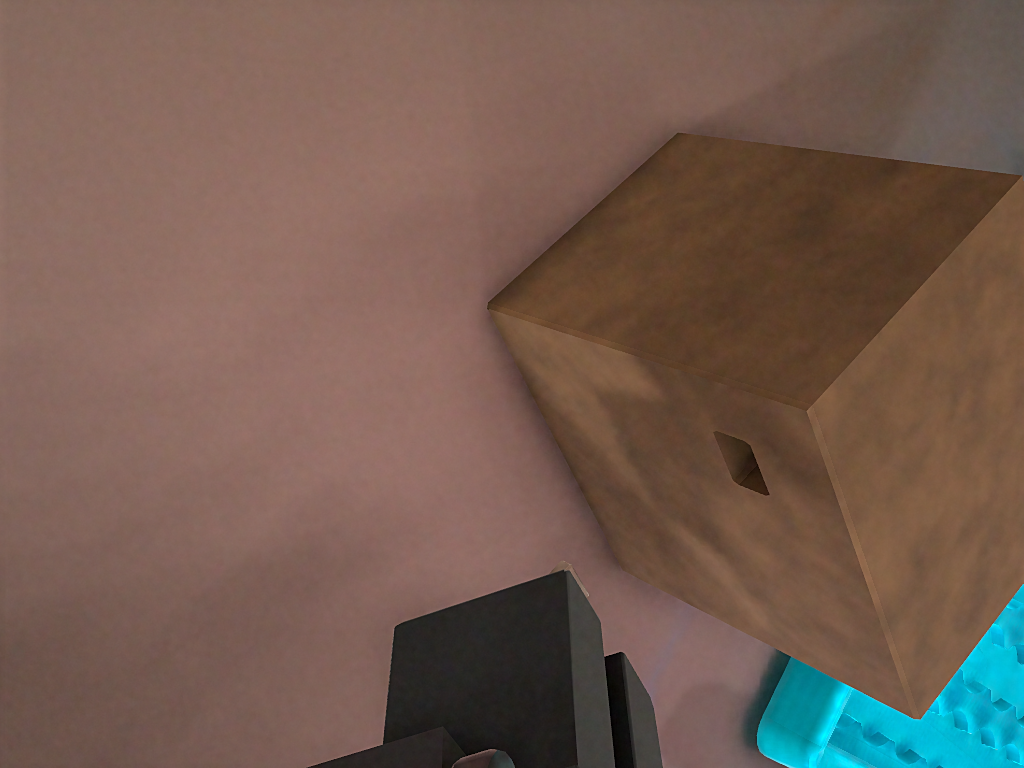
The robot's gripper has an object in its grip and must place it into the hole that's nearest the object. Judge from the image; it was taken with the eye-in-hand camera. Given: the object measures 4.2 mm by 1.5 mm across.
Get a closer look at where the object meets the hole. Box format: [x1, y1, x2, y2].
[430, 320, 800, 690]
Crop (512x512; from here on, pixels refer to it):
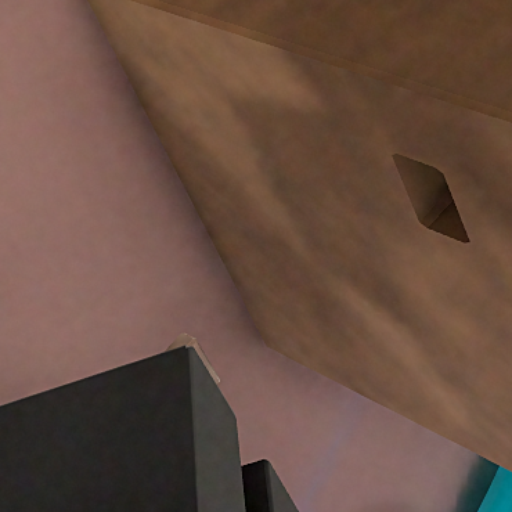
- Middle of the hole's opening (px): (430, 198)
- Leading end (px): (202, 356)
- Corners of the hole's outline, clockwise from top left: (389, 151), (441, 169), (471, 245), (420, 225)
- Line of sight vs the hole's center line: 63.8 deg
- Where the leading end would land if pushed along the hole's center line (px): (389, 158)
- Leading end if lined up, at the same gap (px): (245, 399)
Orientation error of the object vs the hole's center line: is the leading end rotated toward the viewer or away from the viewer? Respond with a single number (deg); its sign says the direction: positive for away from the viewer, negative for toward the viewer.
1.1
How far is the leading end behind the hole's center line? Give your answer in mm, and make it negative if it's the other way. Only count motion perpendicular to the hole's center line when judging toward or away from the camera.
0
